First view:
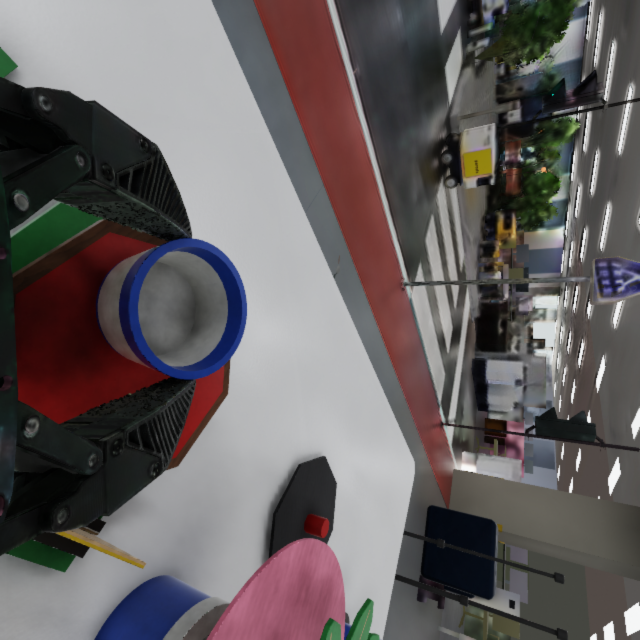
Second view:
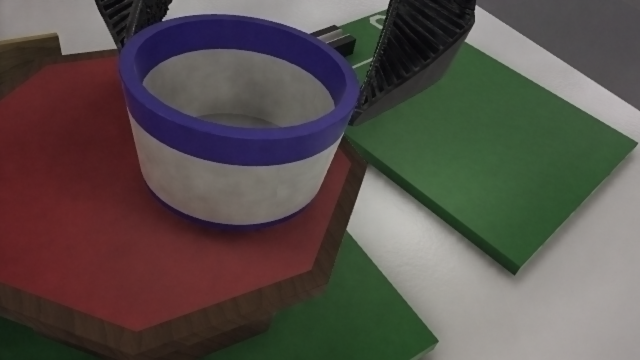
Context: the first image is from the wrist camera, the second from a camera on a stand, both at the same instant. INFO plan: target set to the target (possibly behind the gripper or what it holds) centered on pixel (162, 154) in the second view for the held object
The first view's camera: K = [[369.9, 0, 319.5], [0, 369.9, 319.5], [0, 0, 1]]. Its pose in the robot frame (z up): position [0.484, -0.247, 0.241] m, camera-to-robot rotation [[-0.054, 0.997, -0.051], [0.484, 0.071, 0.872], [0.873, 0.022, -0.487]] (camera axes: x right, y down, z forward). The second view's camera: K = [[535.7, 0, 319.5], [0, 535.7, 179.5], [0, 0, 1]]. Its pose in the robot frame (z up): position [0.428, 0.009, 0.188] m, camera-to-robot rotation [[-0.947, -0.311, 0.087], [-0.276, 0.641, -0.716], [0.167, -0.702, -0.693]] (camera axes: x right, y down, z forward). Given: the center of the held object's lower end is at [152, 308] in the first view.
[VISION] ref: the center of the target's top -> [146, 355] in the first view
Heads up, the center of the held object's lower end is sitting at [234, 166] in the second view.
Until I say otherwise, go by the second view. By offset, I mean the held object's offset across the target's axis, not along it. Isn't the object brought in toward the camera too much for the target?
Yes

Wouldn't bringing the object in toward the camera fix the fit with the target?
No

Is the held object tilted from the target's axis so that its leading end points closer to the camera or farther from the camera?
closer

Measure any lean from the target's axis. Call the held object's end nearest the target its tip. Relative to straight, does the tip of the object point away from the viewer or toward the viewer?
toward

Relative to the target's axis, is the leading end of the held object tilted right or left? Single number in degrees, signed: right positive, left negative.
-1
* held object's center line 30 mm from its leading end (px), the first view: [187, 309]
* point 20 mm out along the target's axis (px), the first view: [170, 357]
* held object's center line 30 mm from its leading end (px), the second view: [241, 90]
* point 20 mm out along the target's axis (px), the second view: [159, 108]
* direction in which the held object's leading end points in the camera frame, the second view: [-0.18, 0.75, 0.64]
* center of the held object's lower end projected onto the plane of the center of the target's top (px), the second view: [233, 175]
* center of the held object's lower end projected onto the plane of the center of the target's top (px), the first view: [147, 308]
